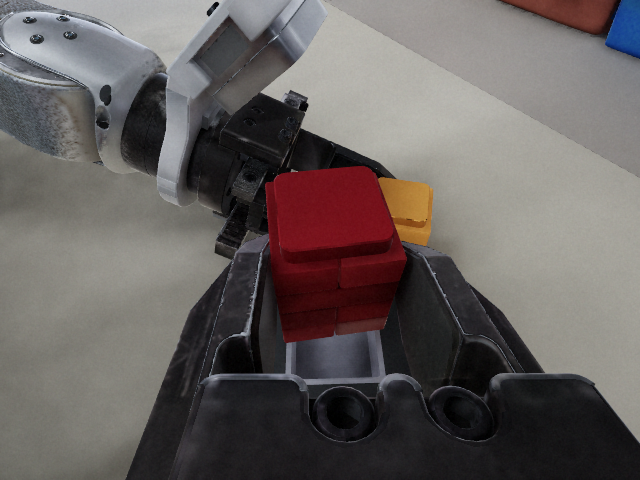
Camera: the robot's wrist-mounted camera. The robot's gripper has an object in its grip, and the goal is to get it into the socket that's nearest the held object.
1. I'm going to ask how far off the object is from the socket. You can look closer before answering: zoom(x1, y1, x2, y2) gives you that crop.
zoom(200, 130, 500, 430)
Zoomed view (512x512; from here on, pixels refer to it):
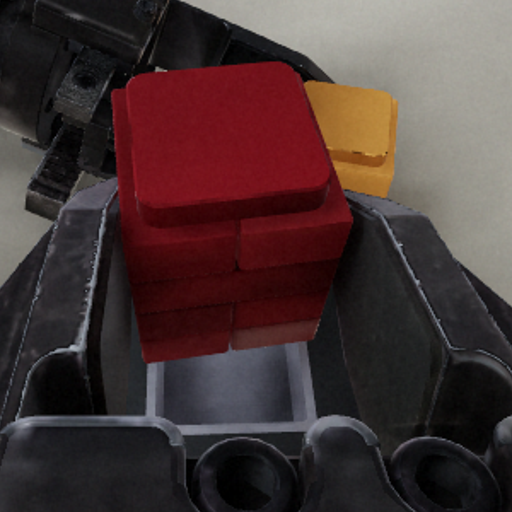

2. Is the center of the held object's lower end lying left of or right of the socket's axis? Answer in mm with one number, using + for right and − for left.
-2.6

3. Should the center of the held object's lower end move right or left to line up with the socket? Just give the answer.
right

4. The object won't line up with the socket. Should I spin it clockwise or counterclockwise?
Spin it 7.1° clockwise.

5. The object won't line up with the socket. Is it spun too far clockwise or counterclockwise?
It's spun 7.1° too far counterclockwise.

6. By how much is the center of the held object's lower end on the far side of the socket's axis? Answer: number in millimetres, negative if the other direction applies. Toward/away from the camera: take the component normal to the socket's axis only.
2.8

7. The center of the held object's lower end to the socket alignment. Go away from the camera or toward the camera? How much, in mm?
toward, 2.8 mm

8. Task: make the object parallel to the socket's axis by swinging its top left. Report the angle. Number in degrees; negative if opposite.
1.2

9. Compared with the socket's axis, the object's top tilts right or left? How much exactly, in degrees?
right, 1.2°

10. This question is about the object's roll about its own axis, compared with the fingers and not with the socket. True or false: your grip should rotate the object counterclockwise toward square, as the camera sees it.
False

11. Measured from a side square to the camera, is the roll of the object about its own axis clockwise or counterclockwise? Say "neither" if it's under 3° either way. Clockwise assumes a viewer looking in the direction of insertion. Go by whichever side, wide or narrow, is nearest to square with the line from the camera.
counterclockwise
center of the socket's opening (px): [227, 351]
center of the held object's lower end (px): [216, 278]
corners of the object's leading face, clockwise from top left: [131, 224], [277, 206], [315, 340], [143, 365]
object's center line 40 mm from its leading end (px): [222, 141]
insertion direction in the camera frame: [0.02, 0.62, 0.78]
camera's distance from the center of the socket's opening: 14.6 cm
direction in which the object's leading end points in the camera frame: [0.00, 0.63, 0.78]
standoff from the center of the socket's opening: 29.0 mm
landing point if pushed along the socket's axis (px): [217, 340]
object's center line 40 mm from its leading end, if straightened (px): [216, 141]
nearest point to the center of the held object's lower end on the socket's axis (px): [229, 291]
